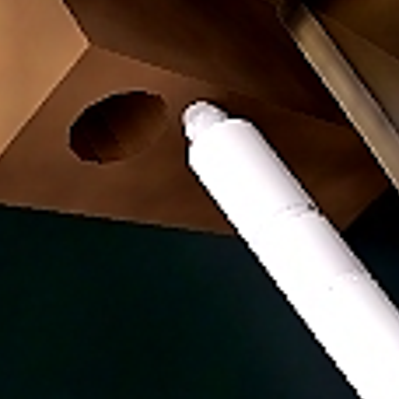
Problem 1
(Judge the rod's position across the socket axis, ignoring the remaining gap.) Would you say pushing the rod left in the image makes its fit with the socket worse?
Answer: No
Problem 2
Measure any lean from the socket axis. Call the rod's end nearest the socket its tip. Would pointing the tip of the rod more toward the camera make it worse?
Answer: No
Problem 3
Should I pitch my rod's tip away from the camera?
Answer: No.
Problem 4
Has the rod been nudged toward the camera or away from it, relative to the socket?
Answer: Away from it
